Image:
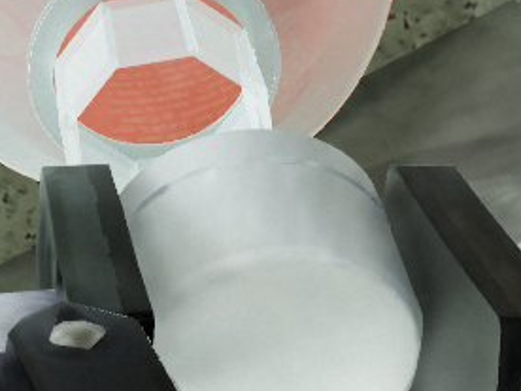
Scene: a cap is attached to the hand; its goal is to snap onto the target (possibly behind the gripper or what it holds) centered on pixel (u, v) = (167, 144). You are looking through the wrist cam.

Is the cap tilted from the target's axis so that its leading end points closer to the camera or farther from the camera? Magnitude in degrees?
10° closer

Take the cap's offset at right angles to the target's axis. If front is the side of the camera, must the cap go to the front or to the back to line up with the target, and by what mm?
To the front, 8.1 mm.

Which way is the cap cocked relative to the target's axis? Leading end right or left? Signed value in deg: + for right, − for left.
0

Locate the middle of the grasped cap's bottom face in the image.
(241, 238)

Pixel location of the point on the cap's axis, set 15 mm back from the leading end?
(266, 332)

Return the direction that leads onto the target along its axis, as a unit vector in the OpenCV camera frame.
[0.06, -0.42, 0.91]

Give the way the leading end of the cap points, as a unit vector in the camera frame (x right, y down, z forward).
[0.01, -0.56, 0.83]

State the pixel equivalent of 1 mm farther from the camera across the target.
7.6

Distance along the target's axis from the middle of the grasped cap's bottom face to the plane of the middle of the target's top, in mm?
10.3 mm

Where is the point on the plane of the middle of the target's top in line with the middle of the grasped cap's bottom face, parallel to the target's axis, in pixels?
(228, 192)
